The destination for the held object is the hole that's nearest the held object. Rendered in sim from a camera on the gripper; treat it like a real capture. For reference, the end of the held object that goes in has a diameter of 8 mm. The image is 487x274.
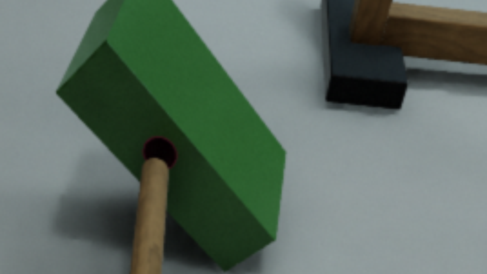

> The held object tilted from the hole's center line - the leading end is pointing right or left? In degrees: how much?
5.9 degrees left
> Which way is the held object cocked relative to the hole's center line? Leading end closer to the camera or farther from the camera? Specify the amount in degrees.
4.8 degrees farther
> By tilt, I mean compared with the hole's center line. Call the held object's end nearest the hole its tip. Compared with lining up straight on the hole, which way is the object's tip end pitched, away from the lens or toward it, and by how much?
Away from the lens, 4.8°
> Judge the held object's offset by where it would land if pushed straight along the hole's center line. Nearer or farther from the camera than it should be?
farther
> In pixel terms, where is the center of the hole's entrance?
(159, 153)
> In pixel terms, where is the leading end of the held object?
(155, 169)
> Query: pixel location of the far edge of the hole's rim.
(155, 168)
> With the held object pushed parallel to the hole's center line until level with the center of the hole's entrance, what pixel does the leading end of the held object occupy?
(157, 162)
